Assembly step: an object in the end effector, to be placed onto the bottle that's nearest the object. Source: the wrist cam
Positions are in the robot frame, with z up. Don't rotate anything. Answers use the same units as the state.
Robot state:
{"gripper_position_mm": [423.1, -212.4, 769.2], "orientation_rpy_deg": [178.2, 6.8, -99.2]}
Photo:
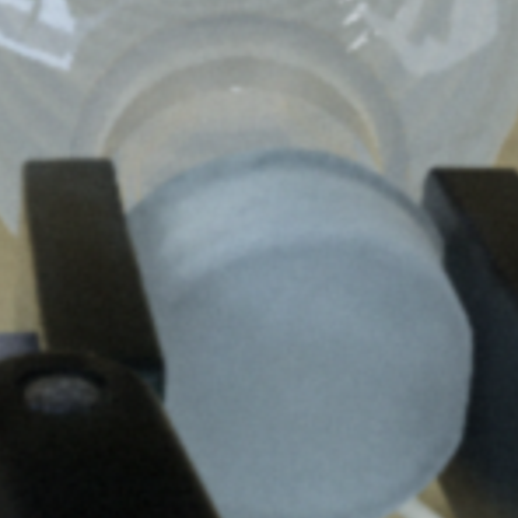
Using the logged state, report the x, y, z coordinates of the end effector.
[423.1, -212.4, 769.2]
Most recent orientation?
[178.2, 6.8, -99.2]
